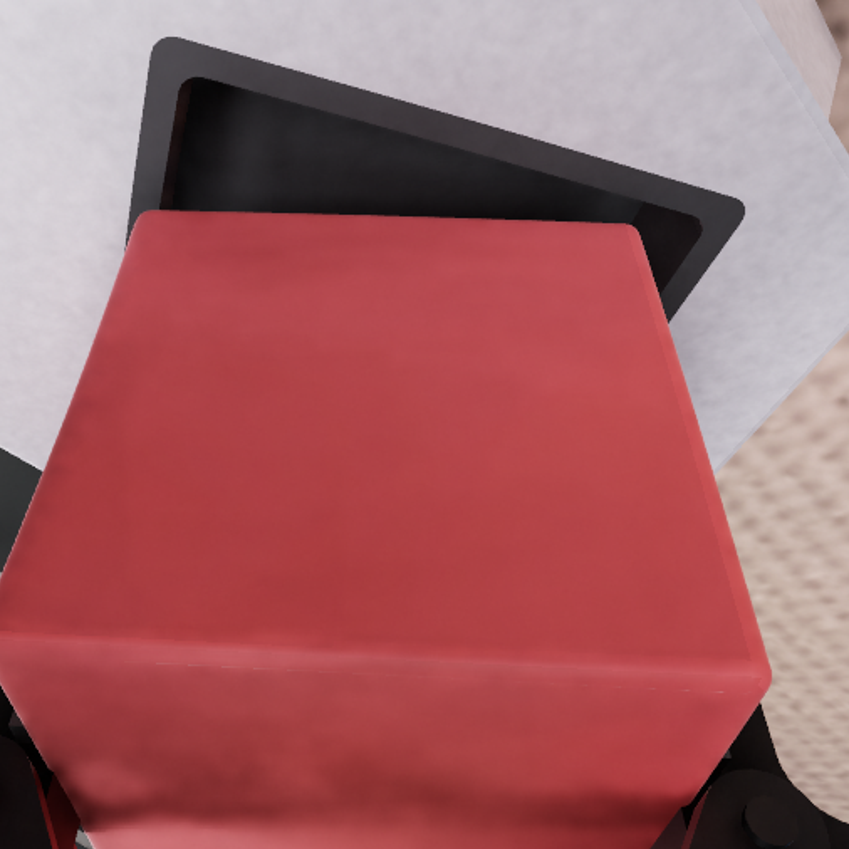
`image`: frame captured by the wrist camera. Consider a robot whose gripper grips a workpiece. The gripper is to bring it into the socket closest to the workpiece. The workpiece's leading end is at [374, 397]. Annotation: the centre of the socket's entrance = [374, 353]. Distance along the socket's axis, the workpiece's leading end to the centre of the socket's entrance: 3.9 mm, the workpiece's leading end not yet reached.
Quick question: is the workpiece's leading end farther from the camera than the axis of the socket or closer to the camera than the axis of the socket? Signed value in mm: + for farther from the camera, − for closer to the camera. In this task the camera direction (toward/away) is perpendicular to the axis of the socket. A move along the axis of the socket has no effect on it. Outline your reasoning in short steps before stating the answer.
Leading end at [374, 397], socket at [374, 353]
Gap along the axis ≈ 3.9 mm
Pushed straight in, it lands at [374, 381]
Its miss has a component of 28.0 px farther from the camera
Scale that way ≈ 4.43 px/mm
Offset = 28.0 / 4.43 = 6.3 mm
=> 6.3

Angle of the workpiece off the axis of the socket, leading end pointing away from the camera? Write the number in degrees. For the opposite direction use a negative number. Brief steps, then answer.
If it were straight, the workpiece would be seen about 44° from end-on
It's seen about 43° from end-on
Its tail end leans 44 - 43 = 1° closer to the camera, so its leading end points farther from the camera
=> 1

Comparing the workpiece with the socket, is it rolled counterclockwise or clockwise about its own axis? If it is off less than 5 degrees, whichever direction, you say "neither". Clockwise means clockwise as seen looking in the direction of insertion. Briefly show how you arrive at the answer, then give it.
Across its leading end, its midline runs from [165, 389] to [586, 405]
Matched to the socket, that would run from [165, 348] to [568, 443]
So it's rolled about 15° counterclockwise
=> counterclockwise
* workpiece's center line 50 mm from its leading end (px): [366, 656]
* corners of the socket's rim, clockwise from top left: [176, 67], [711, 220], [497, 531], [125, 453]
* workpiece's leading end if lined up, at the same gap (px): [373, 369]
